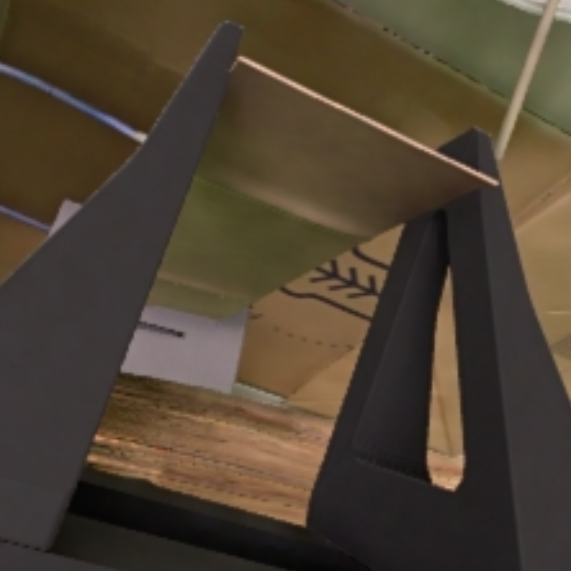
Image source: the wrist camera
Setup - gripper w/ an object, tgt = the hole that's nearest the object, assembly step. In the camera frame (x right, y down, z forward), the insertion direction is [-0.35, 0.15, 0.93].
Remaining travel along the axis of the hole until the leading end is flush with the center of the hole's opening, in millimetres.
Unclear from nearly end-on: probably 0 to 9 mm. A side view would settle it.
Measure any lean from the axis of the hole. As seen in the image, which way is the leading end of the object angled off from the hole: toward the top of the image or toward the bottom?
bottom
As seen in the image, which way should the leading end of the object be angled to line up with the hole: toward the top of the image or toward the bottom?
top
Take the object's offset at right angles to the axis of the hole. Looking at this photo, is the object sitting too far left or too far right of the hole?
It's sitting too far right.
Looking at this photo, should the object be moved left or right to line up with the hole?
It should be moved left.
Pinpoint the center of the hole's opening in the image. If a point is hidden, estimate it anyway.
(124, 319)
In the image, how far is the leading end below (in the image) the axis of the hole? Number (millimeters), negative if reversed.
-5
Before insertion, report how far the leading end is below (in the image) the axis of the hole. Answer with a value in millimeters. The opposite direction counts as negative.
-5
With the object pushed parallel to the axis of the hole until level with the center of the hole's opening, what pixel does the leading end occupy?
(158, 306)
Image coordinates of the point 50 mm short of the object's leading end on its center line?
(196, 275)
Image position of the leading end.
(162, 306)
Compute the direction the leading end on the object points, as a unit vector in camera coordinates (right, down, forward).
[-0.34, 0.30, 0.89]
